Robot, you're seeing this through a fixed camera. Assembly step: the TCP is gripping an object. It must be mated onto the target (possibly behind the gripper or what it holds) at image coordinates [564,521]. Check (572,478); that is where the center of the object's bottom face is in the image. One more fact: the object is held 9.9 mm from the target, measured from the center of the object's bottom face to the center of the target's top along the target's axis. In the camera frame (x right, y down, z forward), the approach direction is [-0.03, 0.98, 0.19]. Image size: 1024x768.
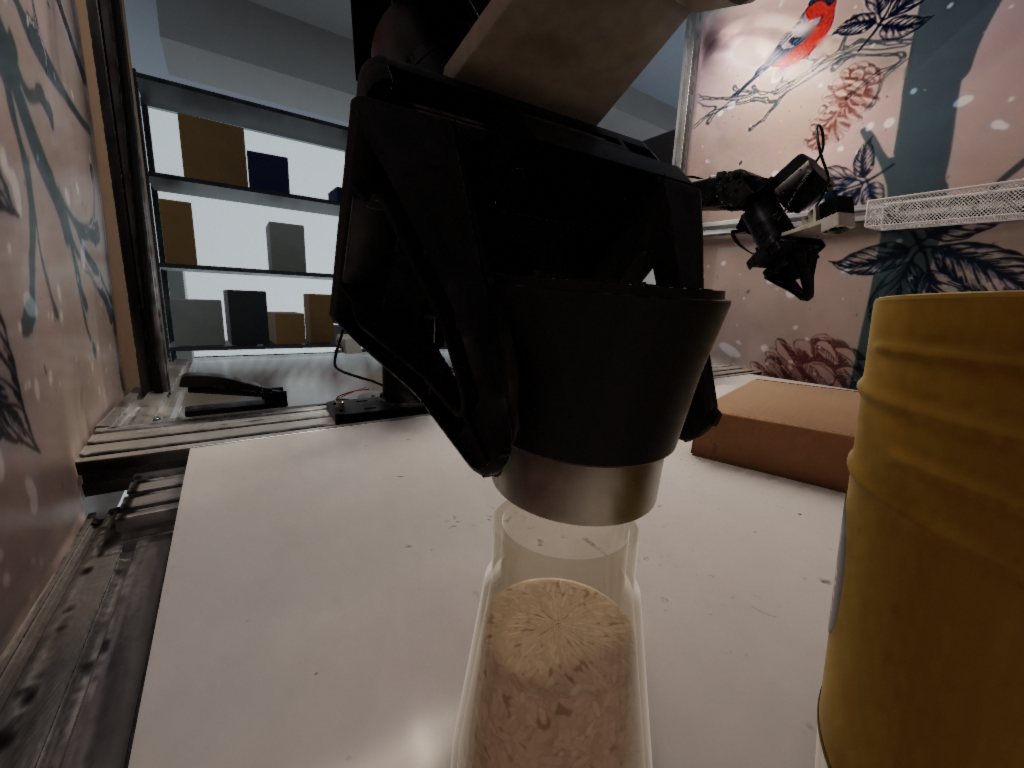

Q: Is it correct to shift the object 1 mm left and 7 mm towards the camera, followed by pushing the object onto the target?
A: Not yet. Swing the object's top 3 degrees left and 4 degrees away from the camera, pivoting on its leading end. Then make that move, and slide it straight on.
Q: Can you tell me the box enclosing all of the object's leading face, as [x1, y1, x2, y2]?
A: [492, 445, 656, 527]
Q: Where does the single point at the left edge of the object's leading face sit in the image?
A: (493,467)
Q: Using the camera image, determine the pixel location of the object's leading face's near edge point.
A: (569,525)
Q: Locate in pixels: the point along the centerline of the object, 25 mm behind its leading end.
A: (582,396)
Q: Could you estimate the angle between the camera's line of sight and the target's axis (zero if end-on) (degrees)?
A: 61
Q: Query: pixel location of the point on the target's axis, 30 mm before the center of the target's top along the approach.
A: (571,417)
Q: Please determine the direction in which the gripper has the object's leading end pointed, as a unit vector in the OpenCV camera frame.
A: [-0.07, 0.96, 0.26]
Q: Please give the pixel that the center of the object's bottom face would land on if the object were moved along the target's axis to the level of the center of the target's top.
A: (570,510)
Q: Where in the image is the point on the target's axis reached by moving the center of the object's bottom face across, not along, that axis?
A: (566,488)
